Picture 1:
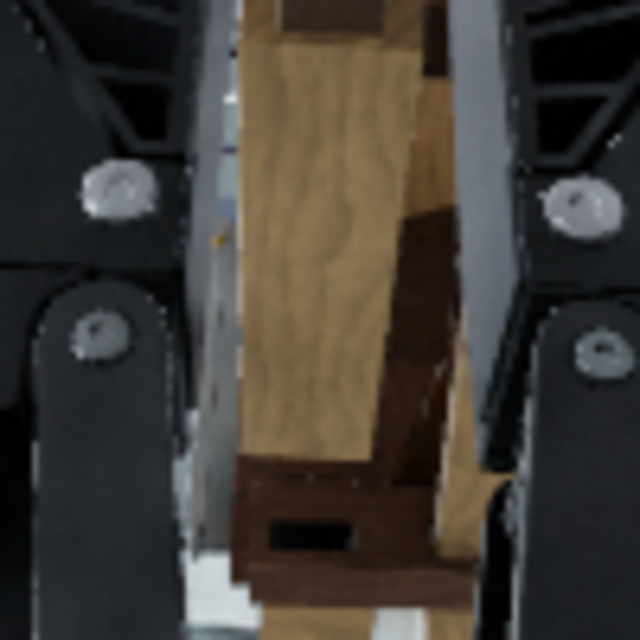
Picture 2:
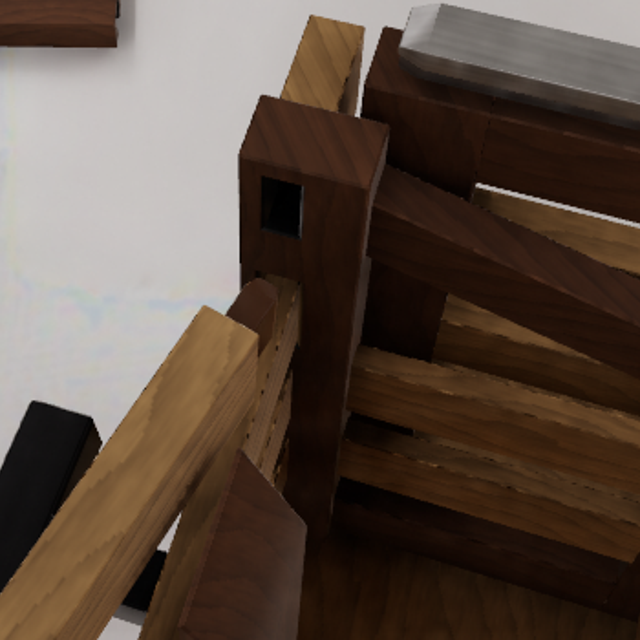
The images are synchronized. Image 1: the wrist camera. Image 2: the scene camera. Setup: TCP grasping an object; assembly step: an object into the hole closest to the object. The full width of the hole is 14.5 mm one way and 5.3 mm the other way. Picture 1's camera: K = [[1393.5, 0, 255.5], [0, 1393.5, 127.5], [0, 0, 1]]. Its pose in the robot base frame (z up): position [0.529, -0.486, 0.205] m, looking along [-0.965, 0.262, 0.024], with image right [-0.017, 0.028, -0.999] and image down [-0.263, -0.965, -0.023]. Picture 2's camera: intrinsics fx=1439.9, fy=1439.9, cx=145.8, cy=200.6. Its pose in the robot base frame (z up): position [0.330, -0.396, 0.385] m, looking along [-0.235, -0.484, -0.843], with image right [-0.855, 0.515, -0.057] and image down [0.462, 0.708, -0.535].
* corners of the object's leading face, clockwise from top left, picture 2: (255, 273), (282, 287), (278, 323), (253, 309)
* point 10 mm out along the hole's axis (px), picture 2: (262, 263)
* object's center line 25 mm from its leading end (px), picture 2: (174, 435)
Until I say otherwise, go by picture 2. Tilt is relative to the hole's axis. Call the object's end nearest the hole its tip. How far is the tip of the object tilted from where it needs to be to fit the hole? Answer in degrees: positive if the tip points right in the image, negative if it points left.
+14°
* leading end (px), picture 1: (305, 463)
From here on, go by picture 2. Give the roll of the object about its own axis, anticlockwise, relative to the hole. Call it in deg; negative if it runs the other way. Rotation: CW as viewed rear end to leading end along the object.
-1
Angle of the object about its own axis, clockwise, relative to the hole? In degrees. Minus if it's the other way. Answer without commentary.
1
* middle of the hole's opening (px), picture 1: (313, 535)
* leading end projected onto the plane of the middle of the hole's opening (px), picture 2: (299, 206)
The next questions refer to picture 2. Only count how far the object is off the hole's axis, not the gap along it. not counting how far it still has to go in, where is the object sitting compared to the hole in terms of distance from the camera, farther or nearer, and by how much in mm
nearer, 2.3 mm
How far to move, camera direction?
2.3 mm away from the camera.
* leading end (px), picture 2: (267, 298)
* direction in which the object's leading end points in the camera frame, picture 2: [0.55, -0.73, 0.42]
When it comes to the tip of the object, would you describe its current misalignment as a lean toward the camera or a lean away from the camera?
Toward
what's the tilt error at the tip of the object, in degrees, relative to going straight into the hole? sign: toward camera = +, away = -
+2°
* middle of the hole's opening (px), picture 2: (281, 209)
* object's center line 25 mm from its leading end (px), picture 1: (309, 391)
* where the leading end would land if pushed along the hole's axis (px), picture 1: (302, 523)
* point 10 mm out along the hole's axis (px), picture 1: (314, 499)
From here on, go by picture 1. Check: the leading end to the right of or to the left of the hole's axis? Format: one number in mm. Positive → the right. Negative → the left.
-2.0
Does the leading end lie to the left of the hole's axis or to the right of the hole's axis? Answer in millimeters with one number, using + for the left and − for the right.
2.0
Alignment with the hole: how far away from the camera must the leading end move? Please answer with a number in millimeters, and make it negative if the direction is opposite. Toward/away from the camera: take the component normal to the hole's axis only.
-2.6
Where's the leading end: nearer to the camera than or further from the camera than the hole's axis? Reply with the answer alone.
further
